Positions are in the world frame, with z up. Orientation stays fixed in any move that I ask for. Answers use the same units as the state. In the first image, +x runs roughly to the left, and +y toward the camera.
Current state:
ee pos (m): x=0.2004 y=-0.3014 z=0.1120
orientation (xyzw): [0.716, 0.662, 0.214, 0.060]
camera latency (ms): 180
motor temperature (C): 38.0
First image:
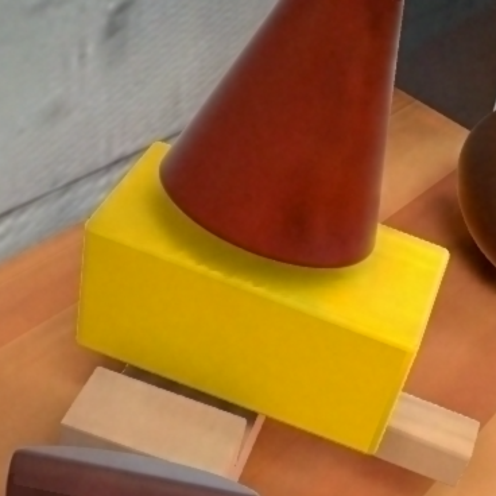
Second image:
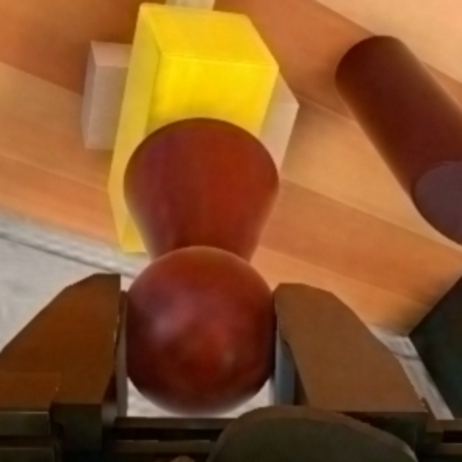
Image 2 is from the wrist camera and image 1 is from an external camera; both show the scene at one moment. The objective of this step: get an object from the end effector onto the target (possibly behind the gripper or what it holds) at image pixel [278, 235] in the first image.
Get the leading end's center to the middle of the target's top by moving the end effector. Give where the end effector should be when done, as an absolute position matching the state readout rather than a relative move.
x=0.1975 y=-0.3014 z=0.1065
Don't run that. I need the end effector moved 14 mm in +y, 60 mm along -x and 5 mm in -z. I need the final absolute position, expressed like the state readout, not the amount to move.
x=0.1404 y=-0.2874 z=0.1070
